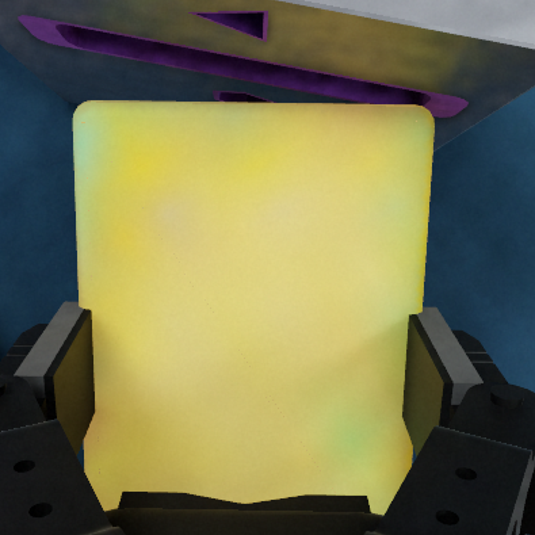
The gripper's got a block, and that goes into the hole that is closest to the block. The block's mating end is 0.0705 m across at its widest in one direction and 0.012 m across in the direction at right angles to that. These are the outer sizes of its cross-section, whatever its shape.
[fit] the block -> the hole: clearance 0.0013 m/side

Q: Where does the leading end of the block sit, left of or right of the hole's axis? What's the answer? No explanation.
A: right
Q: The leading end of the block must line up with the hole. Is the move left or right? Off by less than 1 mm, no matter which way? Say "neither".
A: left
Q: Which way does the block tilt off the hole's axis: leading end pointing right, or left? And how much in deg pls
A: left, 10.0°
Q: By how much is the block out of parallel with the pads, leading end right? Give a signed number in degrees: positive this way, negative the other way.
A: 0.4
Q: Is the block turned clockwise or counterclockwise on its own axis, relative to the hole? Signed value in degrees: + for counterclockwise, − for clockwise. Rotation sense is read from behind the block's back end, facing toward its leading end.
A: -1.1
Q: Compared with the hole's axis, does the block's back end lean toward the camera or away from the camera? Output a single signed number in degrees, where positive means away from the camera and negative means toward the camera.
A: 11.8
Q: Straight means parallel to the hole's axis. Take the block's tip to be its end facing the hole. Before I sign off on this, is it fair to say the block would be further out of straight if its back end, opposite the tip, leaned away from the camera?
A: Yes
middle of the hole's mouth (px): x=243, y=69
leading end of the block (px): x=254, y=101
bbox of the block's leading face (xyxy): [82, 97, 429, 105]
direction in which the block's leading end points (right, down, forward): [0.02, -0.97, -0.23]
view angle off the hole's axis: 75.2°
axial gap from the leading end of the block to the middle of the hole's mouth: 5.8 mm
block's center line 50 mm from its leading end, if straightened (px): x=207, y=350
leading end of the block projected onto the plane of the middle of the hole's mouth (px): x=260, y=72
